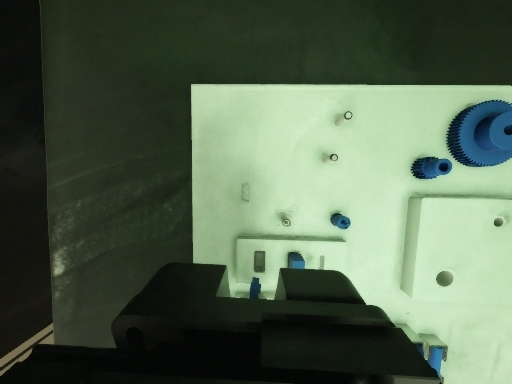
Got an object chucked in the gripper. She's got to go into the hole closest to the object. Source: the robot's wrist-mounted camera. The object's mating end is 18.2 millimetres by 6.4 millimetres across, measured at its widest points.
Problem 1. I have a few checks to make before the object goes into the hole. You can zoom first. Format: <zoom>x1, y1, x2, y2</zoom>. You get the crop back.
<zoom>190, 210, 290, 310</zoom>
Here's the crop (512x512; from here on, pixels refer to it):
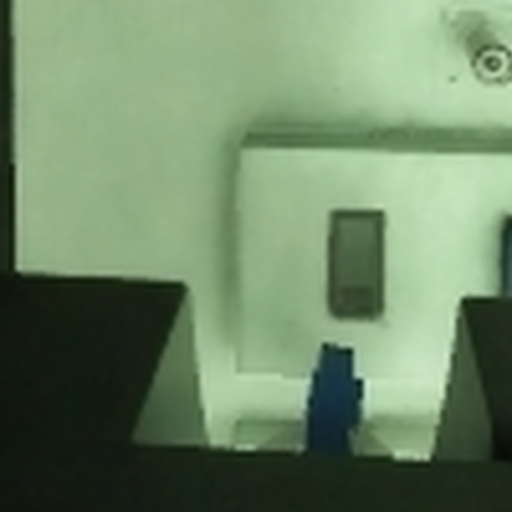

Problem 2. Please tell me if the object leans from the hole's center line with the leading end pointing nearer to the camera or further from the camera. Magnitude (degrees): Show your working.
Leading end at x=329, y=389
10 mm back along its center line: x=327, y=428
If it were straight, that would be at x=327, y=427
The difference has a component of 1.1 px further from the camera
At about 5.29 px/mm, that's 1.1 / 5.29 = 0.2 mm
Its back end leans asin(0.2 / 10) = 1° that way, so its leading end points nearer to the camera
Final answer: Nearer, 1°

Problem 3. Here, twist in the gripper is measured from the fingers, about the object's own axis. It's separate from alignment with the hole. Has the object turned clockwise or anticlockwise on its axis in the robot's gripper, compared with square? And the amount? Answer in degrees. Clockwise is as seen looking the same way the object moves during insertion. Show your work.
Across its leading end, its midline runs from x=312, y=386 to x=345, y=392
Square in the fingers, that would run from x=312, y=388 to x=346, y=390
So it's rolled about 8° clockwise
Final answer: Clockwise, 8°

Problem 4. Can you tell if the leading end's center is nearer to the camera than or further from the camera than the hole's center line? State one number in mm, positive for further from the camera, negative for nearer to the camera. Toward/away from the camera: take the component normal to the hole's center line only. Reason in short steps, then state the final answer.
Leading end at x=329, y=389, hole at x=356, y=265
Gap along the axis ≈ 14.5 mm
Pushed straight in, it lands at x=332, y=342
Its miss has a component of 78.9 px further from the camera
Scale that way ≈ 4.6 px/mm
Offset = 78.9 / 4.6 = 17.2 mm
Final answer: 17.2

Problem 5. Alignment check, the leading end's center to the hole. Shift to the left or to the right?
Right

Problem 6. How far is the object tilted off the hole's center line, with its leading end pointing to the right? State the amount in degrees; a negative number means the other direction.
0

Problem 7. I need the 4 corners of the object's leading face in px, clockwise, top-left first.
x=321, y=342, x=354, y=348, x=337, y=435, x=304, y=429

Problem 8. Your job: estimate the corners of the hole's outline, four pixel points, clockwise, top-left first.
x=339, y=219, x=375, y=220, x=372, y=310, x=337, y=308

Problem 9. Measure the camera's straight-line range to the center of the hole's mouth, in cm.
18.2 cm

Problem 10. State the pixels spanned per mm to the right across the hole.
4.8

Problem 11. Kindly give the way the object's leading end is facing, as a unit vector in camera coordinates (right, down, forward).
[0.02, -0.09, 1.00]

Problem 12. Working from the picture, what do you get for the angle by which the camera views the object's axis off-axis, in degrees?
37°
